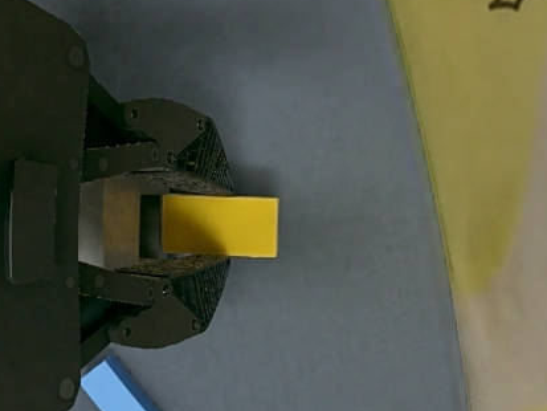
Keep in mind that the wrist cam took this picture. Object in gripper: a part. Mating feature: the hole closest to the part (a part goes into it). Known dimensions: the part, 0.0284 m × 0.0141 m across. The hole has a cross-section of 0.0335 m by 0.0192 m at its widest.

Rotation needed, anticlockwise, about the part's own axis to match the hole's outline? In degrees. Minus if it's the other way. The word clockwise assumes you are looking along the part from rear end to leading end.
-5
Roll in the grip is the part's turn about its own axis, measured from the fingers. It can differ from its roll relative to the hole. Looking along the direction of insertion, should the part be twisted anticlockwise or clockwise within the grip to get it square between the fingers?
clockwise
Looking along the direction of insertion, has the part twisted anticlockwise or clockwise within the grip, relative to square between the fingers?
anticlockwise
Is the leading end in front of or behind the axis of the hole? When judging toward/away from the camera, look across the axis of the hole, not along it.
behind
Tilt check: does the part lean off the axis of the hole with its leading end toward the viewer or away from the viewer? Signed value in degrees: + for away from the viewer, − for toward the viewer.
-11
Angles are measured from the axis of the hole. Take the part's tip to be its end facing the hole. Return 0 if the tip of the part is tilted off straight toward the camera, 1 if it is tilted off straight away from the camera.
0
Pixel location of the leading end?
(166, 222)
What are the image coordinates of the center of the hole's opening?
(149, 227)
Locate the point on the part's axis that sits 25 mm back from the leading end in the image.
(213, 224)
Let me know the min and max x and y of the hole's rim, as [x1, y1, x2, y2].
[139, 192, 160, 262]
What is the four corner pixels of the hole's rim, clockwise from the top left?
(141, 192), (160, 195), (158, 259), (139, 262)
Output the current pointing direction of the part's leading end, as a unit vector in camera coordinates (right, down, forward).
[-0.99, -0.04, -0.14]
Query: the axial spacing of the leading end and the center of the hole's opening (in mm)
6.2 mm
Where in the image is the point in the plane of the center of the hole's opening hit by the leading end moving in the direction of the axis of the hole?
(156, 221)
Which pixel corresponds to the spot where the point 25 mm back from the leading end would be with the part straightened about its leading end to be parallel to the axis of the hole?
(210, 224)
